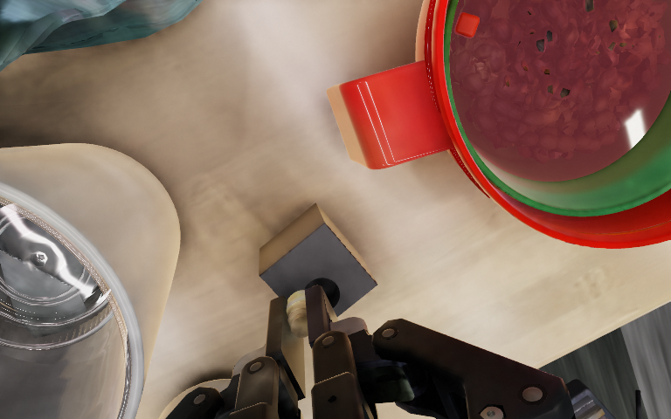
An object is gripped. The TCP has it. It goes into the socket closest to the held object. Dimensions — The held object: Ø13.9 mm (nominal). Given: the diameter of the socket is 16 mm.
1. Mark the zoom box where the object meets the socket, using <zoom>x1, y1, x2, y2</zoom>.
<zoom>230, 220, 360, 350</zoom>
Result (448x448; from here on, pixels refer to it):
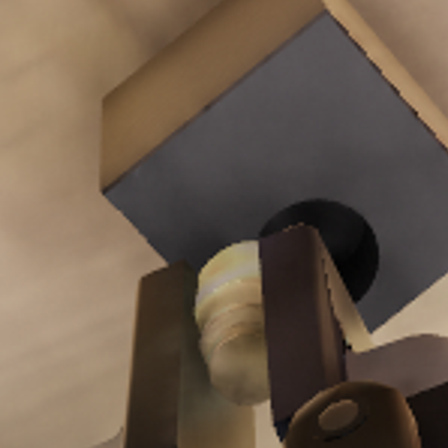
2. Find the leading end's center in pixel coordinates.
[254, 291]
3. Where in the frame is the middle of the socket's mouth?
[315, 259]
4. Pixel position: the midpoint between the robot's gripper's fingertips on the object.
[257, 315]
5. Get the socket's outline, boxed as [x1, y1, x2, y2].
[251, 199, 379, 318]
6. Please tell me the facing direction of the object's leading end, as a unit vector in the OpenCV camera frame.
[-0.03, -0.22, 0.97]
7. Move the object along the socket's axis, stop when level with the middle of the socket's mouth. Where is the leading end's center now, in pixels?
[247, 257]
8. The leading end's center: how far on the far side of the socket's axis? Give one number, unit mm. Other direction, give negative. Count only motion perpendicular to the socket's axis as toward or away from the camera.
-2.5
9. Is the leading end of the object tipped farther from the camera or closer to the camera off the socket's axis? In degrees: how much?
Farther, 2.3°
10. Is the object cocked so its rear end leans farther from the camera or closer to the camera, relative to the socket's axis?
Closer
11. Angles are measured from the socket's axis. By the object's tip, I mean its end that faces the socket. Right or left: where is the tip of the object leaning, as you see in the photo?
right
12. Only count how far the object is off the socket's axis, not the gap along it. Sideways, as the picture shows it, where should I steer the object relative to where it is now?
Further right
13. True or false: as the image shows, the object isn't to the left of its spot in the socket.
False
